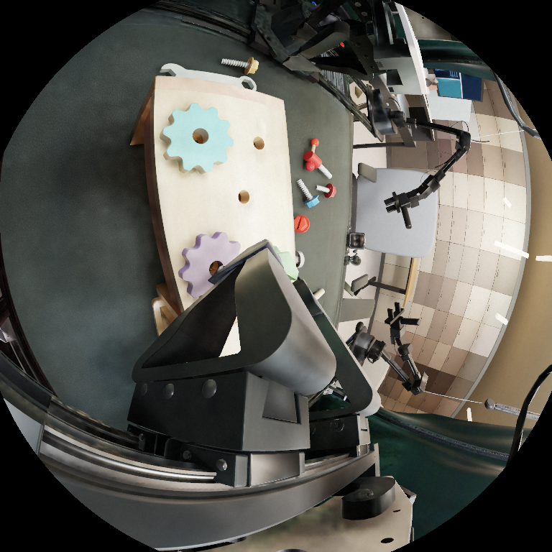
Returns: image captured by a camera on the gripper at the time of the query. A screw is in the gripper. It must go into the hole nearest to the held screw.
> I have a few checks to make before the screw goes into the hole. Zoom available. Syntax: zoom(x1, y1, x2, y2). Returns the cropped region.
zoom(160, 210, 260, 310)
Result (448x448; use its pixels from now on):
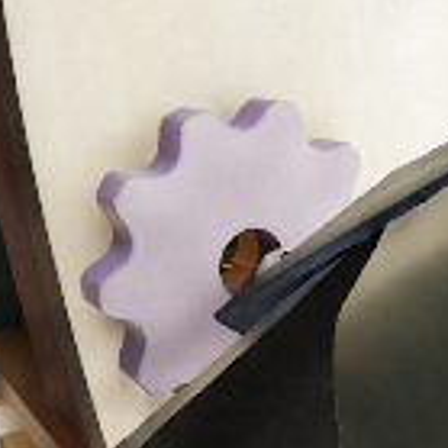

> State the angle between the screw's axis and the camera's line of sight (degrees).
31

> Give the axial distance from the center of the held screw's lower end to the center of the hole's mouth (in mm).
2

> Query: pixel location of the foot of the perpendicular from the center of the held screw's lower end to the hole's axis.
[258, 267]

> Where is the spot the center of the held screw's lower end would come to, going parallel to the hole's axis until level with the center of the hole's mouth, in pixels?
[273, 279]

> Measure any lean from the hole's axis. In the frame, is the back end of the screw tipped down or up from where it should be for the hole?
up

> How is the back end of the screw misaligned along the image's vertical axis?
Tilted up

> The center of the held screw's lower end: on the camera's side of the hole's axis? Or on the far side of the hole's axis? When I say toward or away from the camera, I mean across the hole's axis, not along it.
far side

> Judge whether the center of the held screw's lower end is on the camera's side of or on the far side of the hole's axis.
far side

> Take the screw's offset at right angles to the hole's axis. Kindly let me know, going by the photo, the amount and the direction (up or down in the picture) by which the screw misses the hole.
Down, 1 mm

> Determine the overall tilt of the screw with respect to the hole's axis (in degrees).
11
